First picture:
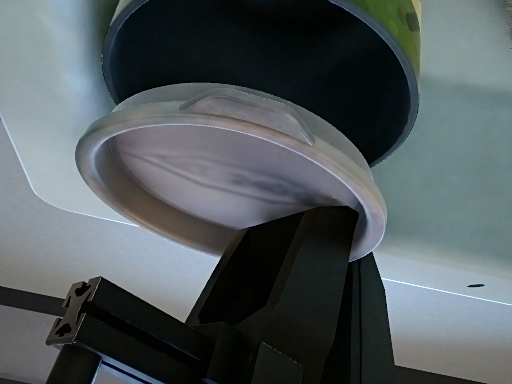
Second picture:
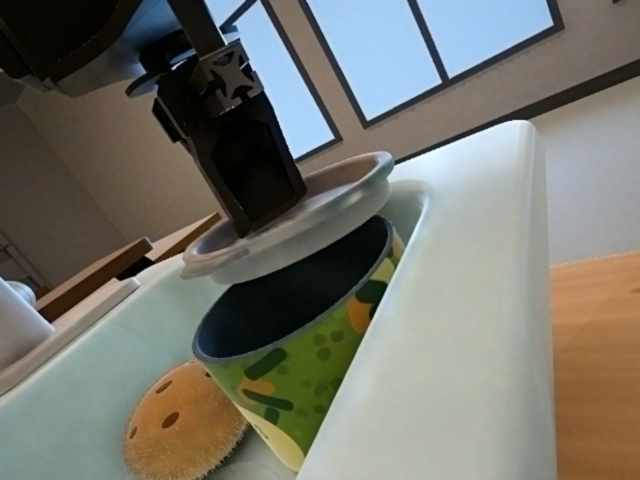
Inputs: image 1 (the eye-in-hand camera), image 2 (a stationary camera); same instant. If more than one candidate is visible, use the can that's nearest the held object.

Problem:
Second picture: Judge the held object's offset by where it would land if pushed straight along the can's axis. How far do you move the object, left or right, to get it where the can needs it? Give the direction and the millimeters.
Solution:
9.6 mm left
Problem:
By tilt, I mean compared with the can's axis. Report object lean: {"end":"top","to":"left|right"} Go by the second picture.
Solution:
{"end":"top","to":"right"}
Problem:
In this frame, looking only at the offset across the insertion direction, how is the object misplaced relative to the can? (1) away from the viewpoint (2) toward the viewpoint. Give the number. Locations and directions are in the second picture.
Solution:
1
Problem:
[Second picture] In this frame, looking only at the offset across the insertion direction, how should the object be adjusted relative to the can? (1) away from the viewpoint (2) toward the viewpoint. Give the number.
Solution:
2
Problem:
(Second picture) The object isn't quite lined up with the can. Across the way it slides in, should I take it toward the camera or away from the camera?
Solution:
toward
